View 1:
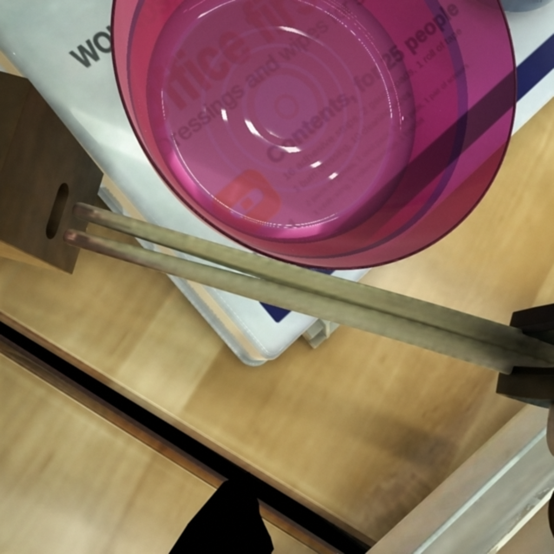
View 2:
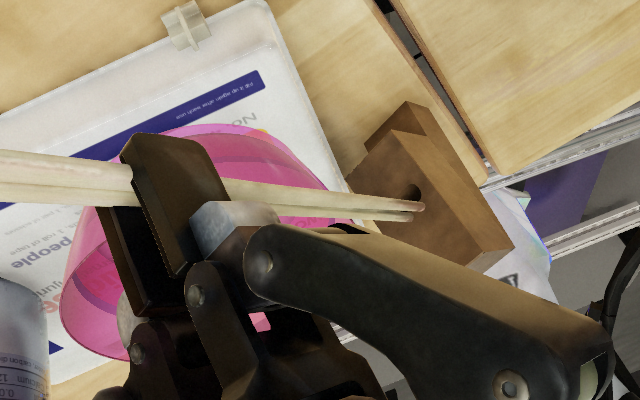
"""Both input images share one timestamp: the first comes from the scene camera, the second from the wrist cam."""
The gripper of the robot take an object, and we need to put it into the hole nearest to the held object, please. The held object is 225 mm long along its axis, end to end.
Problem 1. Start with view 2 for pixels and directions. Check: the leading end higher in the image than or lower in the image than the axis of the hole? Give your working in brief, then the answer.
Leading end at (416, 212), hole at (406, 199)
Gap along the axis ≈ 6.9 mm
Pushed straight in, it lands at (424, 212)
Its miss has a component of 12.5 px down in the image
Scale that way ≈ 2.37 px/mm
Offset = 12.5 / 2.37 = 5.3 mm
Answer: Lower
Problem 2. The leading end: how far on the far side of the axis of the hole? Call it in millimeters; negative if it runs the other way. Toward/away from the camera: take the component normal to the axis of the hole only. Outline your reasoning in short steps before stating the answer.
View 2: leading end at (416, 212), hole at (406, 199)
View 1: leading end at (69, 221), hole at (57, 210)
Let g be the gap along the axis, d the offset away from view 2's camera, and s the offset downward in view 2
s ≈ 5.3 mm
In view 2 it looks -4.1 mm out along the axis: 0.49 g + 0.87 d - 0.02 s = -4.1
In view 1 it looks 3.2 mm out along the axis: 0.94 g + 0.25 d - 0.22 s = 3.2
Solving: g = 6.9 mm, d = -8.5 mm
Answer: -8.5
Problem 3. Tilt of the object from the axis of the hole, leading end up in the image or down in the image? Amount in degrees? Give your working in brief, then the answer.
Leading end at (416, 212)
50 mm back along its center line: (342, 205)
If it were straight, that would be at (345, 213)
The difference has a component of 7.9 px up in the image
At about 2.92 px/mm, that's 7.9 / 2.92 = 2.7 mm
Its rear end leans asin(2.7 / 50) = 3° that way, so its leading end points down in the image
Answer: 3° down
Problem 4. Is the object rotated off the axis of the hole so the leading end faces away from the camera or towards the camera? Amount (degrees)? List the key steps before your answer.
Leading end at (416, 212)
50 mm back along its center line: (342, 205)
If it were straight, that would be at (345, 213)
The difference has a component of 2.6 px away from the camera
At about 2.38 px/mm, that's 2.6 / 2.38 = 1.1 mm
Its rear end leans asin(1.1 / 50) = 1° that way, so its leading end points towards the camera
Answer: 1° towards
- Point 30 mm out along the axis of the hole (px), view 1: (169, 241)
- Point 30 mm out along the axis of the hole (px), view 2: (367, 198)
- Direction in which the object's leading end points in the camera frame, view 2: [0.63, 0.06, 0.77]
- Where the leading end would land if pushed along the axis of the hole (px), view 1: (41, 214)
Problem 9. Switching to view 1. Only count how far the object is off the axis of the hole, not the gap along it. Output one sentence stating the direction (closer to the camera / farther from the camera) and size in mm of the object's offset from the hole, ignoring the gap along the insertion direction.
The object is 9.9 mm closer to the camera.
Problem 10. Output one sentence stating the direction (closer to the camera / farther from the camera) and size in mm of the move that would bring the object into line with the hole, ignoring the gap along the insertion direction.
Move it 9.9 mm farther from the camera.
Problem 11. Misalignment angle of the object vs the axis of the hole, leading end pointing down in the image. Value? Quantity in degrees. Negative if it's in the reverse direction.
-1
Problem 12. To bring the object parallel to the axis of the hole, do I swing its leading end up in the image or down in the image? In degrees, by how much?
1° down
